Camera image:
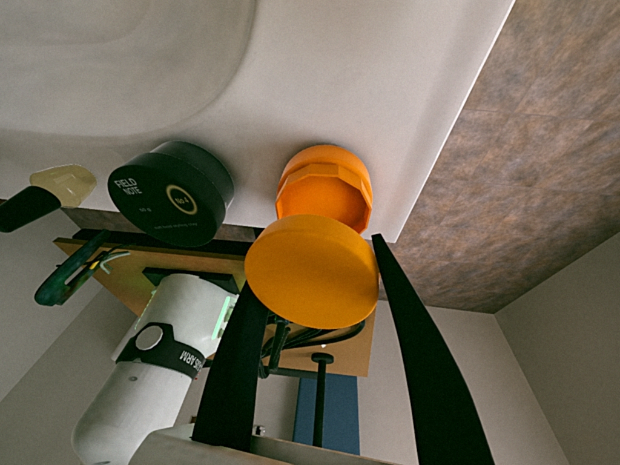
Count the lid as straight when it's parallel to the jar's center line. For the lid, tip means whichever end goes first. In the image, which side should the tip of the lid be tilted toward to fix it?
Left
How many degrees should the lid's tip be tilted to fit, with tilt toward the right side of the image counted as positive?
-8°
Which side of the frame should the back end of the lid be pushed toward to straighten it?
Right
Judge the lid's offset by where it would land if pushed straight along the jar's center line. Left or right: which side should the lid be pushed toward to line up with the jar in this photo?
right
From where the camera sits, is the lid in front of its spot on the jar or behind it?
behind
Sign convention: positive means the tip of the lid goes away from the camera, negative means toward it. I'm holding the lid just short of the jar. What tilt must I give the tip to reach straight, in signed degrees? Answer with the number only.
-10
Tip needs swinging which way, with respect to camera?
Toward the camera.
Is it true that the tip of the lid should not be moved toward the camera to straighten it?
No
